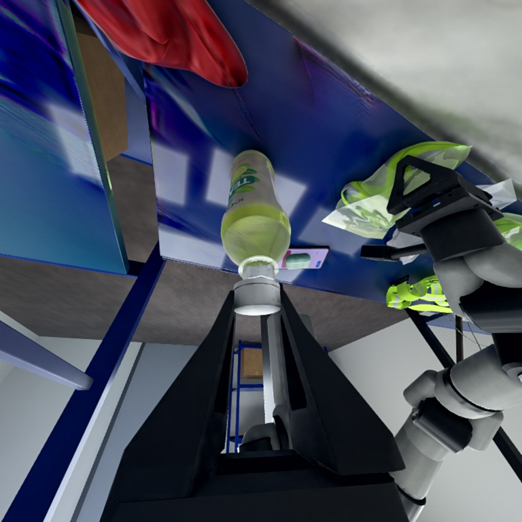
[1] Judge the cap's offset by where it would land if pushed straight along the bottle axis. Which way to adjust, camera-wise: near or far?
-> Far.
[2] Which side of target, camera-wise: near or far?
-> Near.
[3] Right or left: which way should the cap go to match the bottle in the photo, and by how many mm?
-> Right, 2 mm
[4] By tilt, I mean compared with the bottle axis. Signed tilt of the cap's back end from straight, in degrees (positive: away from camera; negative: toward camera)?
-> +14°
